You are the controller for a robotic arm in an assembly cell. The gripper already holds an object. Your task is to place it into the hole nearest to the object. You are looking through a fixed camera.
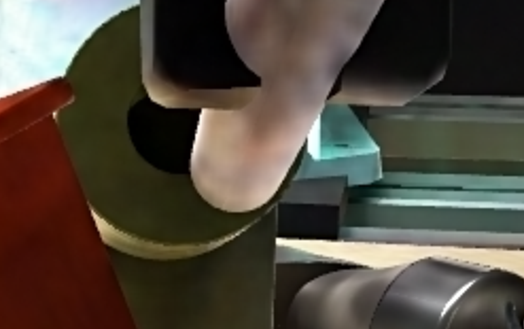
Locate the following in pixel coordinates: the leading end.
(236,166)

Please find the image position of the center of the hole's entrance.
(181,120)

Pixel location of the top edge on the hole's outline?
(181,66)

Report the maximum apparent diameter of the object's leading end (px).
94

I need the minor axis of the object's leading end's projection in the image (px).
92

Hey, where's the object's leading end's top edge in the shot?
(236,120)

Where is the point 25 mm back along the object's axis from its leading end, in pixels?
(249,132)

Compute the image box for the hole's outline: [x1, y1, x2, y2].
[127, 66, 236, 174]

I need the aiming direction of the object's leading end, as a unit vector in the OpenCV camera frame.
[0.12, 0.05, 0.99]

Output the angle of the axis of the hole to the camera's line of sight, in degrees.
7

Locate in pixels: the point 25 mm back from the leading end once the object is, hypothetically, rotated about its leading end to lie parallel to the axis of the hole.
(263,140)

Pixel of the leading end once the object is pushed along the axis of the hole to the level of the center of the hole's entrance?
(229,173)

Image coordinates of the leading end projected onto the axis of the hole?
(187,111)

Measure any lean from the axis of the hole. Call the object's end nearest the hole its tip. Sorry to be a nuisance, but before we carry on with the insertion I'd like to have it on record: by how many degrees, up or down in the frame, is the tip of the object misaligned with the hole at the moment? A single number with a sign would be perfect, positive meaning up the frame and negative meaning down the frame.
-2°

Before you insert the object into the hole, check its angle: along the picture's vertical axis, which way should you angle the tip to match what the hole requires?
Up

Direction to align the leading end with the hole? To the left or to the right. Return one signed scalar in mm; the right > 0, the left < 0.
-4.3

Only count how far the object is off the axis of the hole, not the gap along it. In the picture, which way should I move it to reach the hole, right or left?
left

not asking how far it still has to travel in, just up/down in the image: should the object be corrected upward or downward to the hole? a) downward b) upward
b

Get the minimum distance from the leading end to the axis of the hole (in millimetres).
6.5
